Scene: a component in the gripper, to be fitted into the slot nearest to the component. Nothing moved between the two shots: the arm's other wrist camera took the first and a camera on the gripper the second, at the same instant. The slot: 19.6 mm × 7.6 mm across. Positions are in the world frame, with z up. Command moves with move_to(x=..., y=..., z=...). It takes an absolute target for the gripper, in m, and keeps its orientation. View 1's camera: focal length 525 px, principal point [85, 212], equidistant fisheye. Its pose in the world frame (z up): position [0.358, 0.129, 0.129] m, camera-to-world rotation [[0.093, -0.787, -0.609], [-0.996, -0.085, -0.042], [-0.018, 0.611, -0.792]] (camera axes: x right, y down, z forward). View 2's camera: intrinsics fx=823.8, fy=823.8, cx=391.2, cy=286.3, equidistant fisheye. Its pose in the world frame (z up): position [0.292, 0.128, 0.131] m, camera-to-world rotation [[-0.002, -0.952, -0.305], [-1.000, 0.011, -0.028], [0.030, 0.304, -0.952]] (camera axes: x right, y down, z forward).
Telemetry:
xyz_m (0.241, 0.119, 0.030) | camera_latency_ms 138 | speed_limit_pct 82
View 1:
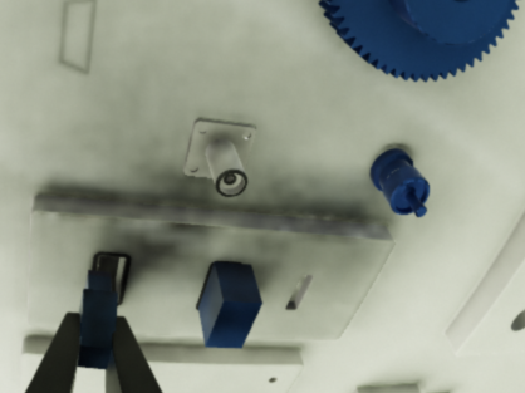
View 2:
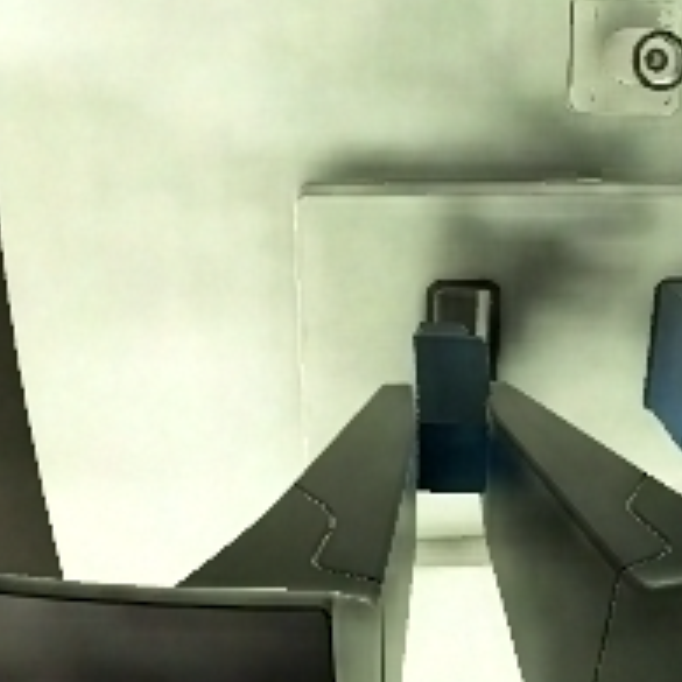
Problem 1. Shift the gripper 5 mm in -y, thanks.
move_to(x=0.241, y=0.114, z=0.030)
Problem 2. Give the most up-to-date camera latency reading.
138 ms
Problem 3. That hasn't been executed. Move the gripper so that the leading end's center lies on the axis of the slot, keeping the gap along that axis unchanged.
move_to(x=0.245, y=0.115, z=0.030)
